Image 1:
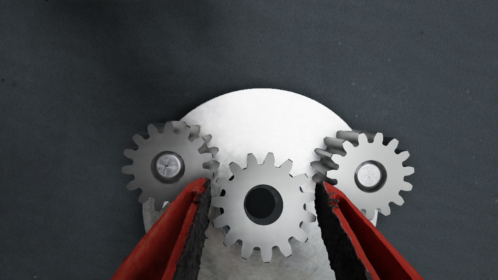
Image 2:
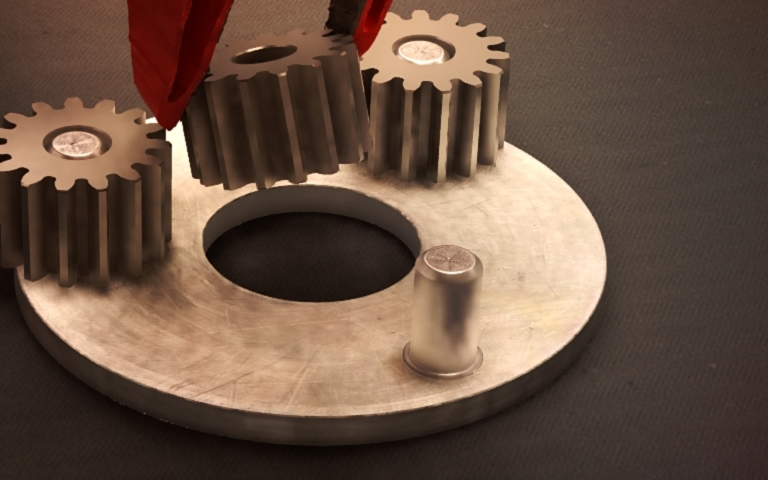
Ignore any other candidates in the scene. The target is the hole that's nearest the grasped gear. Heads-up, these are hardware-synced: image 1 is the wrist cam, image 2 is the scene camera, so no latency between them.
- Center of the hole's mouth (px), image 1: (261, 207)
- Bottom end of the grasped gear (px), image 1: (260, 202)
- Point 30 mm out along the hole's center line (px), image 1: (267, 232)
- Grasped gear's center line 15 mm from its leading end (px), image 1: (261, 203)
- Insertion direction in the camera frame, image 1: [-0.03, -0.08, 1.00]
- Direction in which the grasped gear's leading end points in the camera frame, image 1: [0.00, 0.24, 0.97]
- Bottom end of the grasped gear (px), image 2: (282, 160)
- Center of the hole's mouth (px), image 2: (311, 241)
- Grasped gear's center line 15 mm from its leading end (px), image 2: (271, 98)
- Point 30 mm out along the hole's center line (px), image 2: (315, 129)
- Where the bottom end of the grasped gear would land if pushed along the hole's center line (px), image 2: (281, 226)
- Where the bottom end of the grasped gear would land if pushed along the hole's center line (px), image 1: (257, 192)
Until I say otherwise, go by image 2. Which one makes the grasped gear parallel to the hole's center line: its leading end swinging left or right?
Left
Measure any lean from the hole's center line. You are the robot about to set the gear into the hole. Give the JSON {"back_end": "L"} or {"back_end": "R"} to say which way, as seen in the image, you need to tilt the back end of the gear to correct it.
{"back_end": "R"}
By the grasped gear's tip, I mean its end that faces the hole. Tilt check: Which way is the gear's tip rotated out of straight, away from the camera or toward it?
The tip is rotated 14.4° toward the camera.
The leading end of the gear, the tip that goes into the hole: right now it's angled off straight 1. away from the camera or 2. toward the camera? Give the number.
2
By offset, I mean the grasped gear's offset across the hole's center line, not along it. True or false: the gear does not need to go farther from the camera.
True
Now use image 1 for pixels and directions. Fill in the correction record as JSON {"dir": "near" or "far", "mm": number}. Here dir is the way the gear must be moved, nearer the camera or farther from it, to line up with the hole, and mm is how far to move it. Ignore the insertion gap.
{"dir": "far", "mm": 10}
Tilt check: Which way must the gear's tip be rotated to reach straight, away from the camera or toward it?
The tip must be rotated 18.1° toward the camera.
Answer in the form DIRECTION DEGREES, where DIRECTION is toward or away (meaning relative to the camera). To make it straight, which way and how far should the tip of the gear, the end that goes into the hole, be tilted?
toward 18.1
